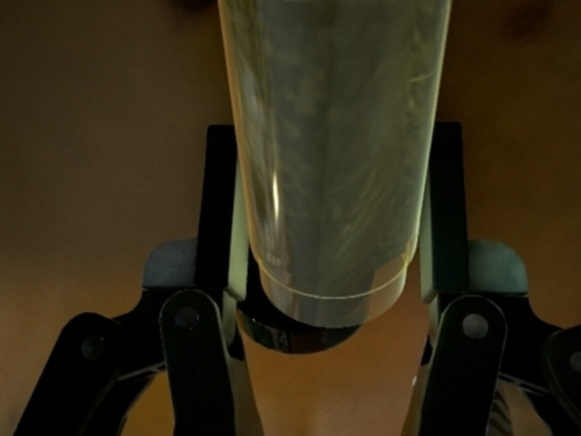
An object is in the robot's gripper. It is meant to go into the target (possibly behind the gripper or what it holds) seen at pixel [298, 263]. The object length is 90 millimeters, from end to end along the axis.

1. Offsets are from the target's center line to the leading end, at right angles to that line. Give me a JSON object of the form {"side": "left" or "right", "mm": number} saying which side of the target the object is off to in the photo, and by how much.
{"side": "right", "mm": 9}
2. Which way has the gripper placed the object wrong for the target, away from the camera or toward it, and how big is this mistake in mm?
Toward the camera, 6 mm.
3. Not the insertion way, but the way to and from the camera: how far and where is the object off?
6 mm too close to the camera
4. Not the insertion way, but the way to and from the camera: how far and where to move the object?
6 mm farther from the camera
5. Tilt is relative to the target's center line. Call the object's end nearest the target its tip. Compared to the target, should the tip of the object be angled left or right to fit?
Right.
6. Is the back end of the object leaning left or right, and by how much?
Right, 2°
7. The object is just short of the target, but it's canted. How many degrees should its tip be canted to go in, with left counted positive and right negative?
-2°
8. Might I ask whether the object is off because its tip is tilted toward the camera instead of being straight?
Yes
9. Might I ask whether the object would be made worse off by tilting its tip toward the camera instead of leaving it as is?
Yes
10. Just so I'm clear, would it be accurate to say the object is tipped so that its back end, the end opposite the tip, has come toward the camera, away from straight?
No
